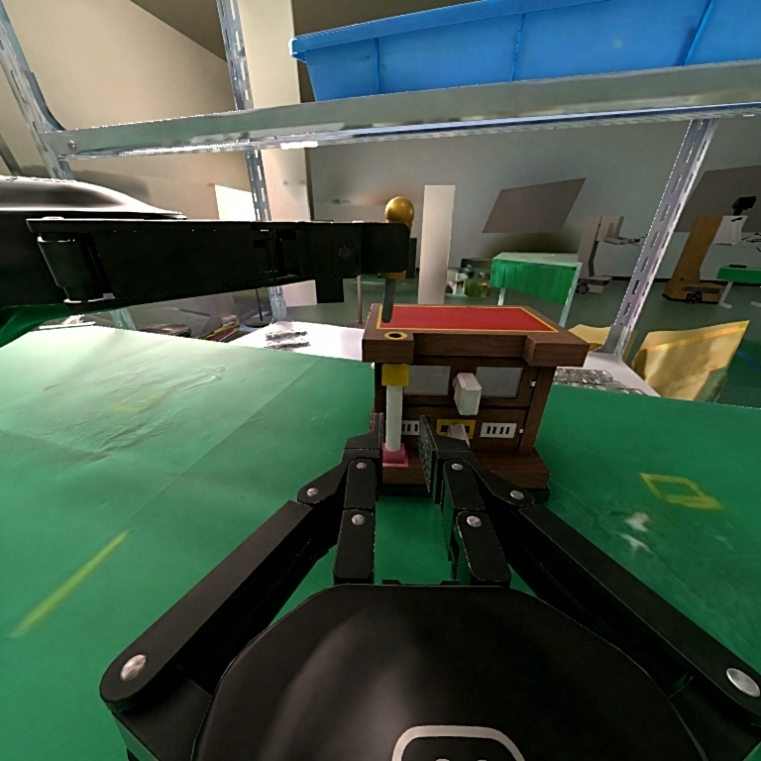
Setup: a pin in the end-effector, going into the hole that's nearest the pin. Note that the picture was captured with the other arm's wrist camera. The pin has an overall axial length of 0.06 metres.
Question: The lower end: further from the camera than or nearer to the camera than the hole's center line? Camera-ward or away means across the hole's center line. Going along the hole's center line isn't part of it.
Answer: Nearer
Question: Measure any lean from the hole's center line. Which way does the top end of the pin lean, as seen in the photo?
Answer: Right
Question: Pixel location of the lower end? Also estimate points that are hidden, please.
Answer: (385, 322)
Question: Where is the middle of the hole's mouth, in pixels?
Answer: (395, 335)
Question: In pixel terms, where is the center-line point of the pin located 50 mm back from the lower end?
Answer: (398, 220)
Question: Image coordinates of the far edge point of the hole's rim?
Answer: (395, 333)
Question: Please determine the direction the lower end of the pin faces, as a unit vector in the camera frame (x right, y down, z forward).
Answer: [-0.12, 0.89, 0.43]
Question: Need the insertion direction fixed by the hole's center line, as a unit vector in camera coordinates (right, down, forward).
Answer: [-0.01, 0.89, 0.45]
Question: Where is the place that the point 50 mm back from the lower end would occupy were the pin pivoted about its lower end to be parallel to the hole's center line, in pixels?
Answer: (387, 220)
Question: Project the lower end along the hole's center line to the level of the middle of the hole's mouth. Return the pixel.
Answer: (385, 337)
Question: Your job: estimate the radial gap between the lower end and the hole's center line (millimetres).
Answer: 6.9 mm
